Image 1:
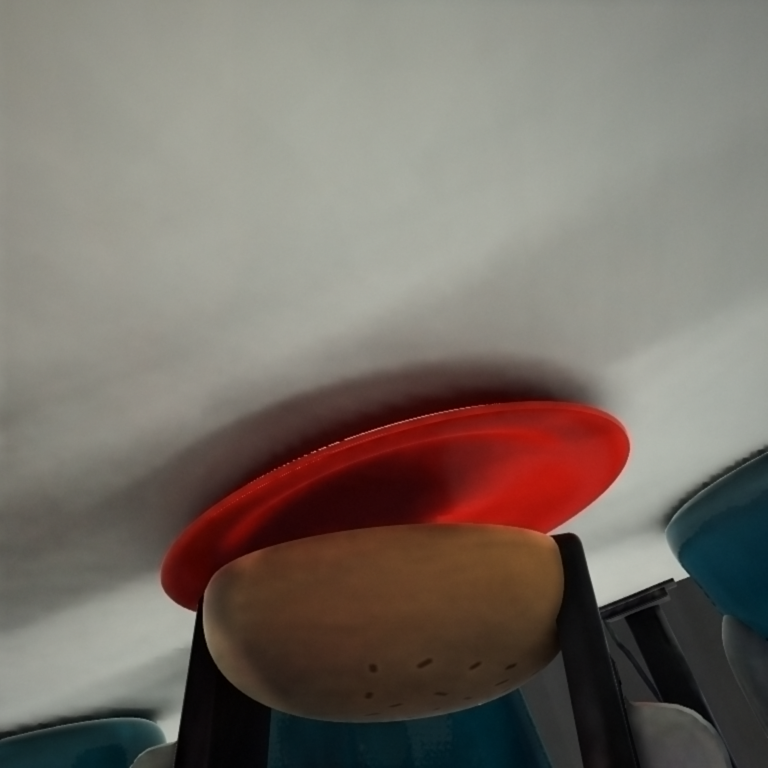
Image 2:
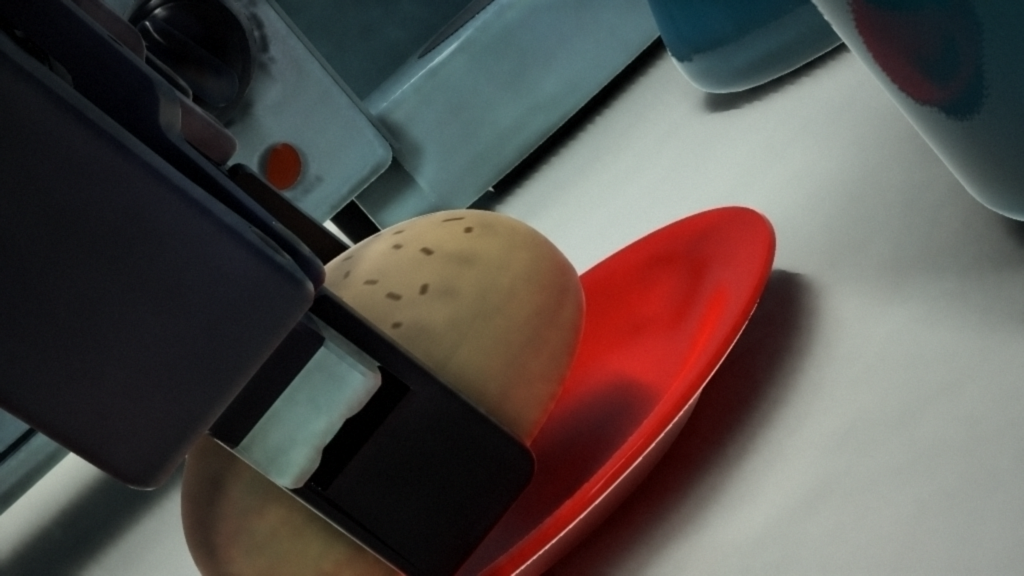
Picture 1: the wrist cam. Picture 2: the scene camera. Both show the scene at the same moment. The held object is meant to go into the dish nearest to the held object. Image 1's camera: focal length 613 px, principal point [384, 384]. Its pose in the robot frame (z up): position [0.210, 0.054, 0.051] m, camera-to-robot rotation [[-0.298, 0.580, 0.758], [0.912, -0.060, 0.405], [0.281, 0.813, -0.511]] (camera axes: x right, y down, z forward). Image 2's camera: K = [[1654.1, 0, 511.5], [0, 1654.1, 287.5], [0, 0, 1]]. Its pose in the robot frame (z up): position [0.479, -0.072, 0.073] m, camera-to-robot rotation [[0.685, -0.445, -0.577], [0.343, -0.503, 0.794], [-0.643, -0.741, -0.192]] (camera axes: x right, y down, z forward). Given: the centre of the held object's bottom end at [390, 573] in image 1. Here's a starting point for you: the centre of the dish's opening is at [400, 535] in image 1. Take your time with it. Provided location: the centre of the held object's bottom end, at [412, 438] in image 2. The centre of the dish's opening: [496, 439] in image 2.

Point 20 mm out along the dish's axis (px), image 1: [430, 631]
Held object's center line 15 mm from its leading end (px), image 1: [397, 656]
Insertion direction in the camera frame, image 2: [0.64, 0.74, 0.19]
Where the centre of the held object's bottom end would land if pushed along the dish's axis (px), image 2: [452, 483]
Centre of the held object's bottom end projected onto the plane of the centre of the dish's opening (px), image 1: [377, 530]
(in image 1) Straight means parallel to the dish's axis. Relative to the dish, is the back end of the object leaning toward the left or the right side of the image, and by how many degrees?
Toward the left side, 11.8 degrees
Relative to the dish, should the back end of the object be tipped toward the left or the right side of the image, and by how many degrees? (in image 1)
Toward the right side, 11.8 degrees
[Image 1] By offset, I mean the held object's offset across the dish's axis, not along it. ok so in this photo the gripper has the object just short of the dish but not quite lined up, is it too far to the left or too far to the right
too far to the left
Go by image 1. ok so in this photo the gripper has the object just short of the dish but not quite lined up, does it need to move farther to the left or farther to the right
farther to the right
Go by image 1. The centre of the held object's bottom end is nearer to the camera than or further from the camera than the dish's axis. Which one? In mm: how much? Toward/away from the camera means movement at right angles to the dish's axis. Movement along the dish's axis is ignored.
8.1 mm nearer
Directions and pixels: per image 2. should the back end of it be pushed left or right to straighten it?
right
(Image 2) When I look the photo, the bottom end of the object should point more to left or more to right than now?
left
